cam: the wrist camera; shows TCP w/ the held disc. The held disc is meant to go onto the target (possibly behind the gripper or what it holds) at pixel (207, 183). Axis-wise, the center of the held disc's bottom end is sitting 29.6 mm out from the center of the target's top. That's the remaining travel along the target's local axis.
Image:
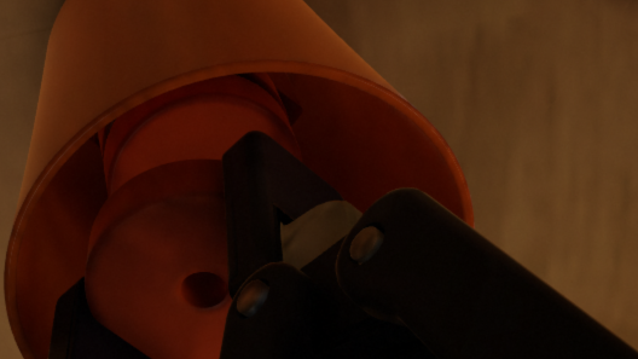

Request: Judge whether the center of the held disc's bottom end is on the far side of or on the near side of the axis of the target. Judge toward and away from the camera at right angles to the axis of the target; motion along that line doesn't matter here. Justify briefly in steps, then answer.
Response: Leading end at (203, 250), target at (207, 183)
Gap along the axis ≈ 29.6 mm
Pushed straight on, it lands at (178, 156)
Its miss has a component of 33.5 px to the near side
Scale that way ≈ 4.58 px/mm
Offset = 33.5 / 4.58 = 7.3 mm
Answer: near side

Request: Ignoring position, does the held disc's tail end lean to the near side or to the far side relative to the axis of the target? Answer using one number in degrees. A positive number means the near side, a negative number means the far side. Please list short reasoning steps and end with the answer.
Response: Leading end at (203, 250)
10 mm back along its center line: (203, 290)
If it were straight, that would be at (213, 287)
The difference has a component of 0.4 px to the far side
At about 5.12 px/mm, that's 0.4 / 5.12 = 0.1 mm
Its tail end leans asin(0.1 / 10) = 1° that way, so its leading end points to the near side
Answer: -1
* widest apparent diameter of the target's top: 199 px
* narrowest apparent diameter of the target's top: 166 px
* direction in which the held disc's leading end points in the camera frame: [-0.01, -0.52, 0.85]
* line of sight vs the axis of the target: 34 deg
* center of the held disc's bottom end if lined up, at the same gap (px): (235, 278)
